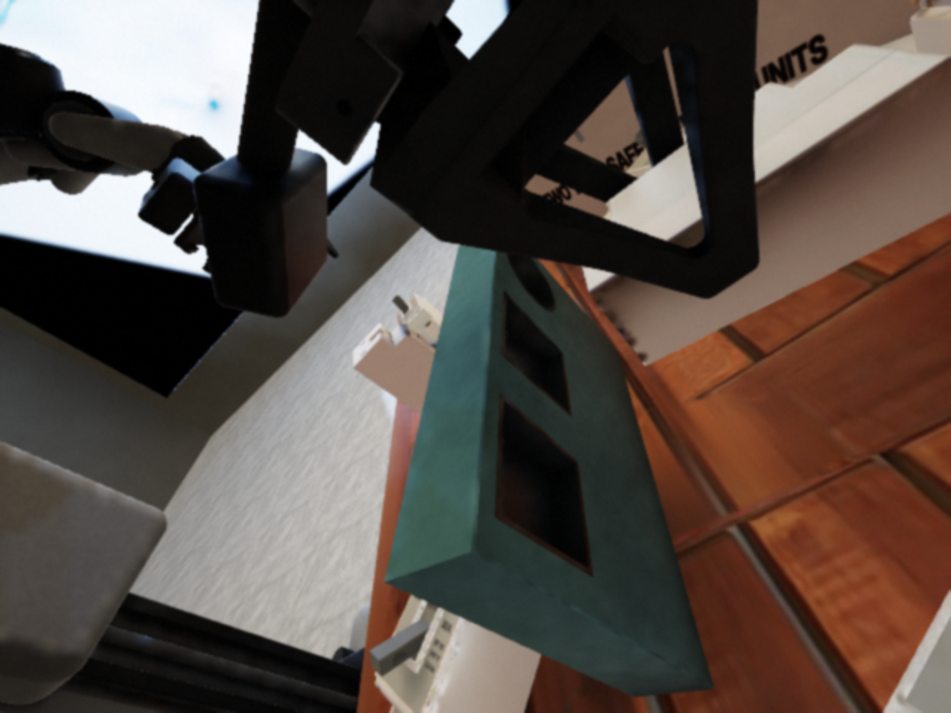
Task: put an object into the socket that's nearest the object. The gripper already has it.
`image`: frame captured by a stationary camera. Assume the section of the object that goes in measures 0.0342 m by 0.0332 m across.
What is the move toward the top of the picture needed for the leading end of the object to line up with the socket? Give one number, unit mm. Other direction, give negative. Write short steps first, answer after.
Leading end at (608, 304), socket at (536, 352)
Gap along the axis ≈ 30.3 mm
Pushed straight in, it lands at (533, 349)
Its miss has a component of 4.1 px toward the top of the picture
Scale that way ≈ 2.78 px/mm
Offset = 4.1 / 2.78 = 1.5 mm
So: -1.5
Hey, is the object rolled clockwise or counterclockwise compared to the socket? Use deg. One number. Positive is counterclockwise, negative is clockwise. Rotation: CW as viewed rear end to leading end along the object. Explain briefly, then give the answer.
Across its leading end, its midline runs from (578, 268) to (634, 336)
Matched to the socket, that would run from (578, 268) to (634, 336)
So it's rolled about 0°
So: 0
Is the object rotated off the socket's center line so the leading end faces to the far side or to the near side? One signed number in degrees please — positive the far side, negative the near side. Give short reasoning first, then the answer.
If it were straight, the object would be seen about 80° from end-on
It's seen about 80° from end-on
Its rear end leans 80 - 80 = 0°
So: 0
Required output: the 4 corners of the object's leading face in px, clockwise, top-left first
(573, 244), (625, 309), (645, 369), (585, 297)
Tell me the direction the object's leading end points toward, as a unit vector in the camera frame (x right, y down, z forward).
[-0.74, 0.47, 0.48]
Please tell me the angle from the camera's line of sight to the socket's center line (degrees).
69
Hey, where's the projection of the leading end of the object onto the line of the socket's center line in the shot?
(611, 307)
